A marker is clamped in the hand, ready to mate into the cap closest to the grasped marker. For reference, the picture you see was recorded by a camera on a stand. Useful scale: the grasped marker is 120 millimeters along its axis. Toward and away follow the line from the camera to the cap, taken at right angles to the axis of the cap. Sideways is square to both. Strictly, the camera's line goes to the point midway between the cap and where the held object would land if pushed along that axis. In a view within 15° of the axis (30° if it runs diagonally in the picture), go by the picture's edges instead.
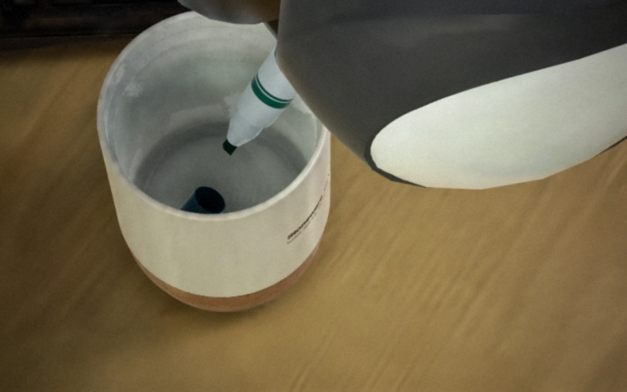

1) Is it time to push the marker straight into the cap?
Not yet. Move the marker 5 mm to the right and 4 mm toward the viewer. Then guide it straight in.
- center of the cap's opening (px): [209, 199]
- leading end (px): [227, 152]
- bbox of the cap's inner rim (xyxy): [194, 186, 224, 213]
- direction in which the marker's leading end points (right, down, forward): [-0.49, 0.61, 0.63]
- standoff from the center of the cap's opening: 22 mm
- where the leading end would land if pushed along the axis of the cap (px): [202, 185]
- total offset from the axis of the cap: 7 mm
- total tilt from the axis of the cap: 2 degrees
